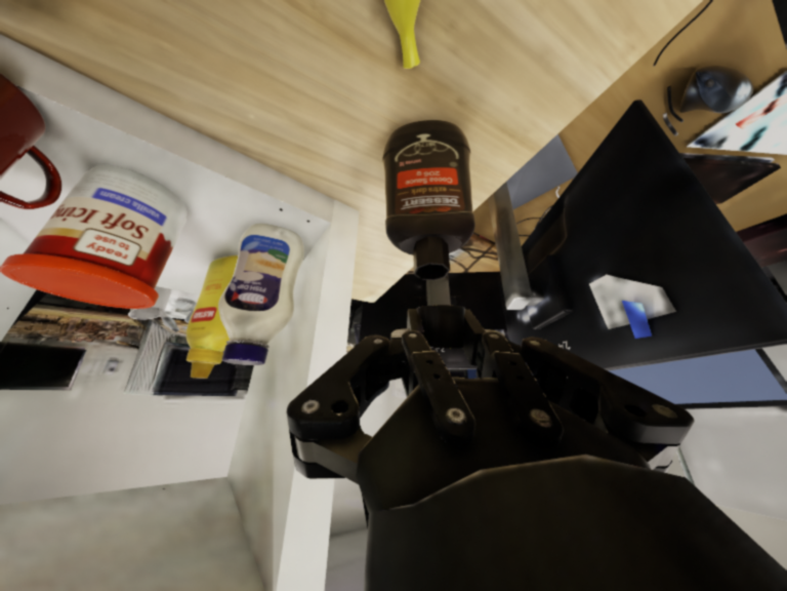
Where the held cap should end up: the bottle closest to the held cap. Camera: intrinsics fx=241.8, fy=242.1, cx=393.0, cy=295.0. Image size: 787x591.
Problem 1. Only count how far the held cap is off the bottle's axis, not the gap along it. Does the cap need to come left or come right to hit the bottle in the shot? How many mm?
Left, 5 mm

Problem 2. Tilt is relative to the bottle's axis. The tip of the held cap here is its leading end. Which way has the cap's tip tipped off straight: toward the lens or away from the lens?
Toward the lens, by 14°.
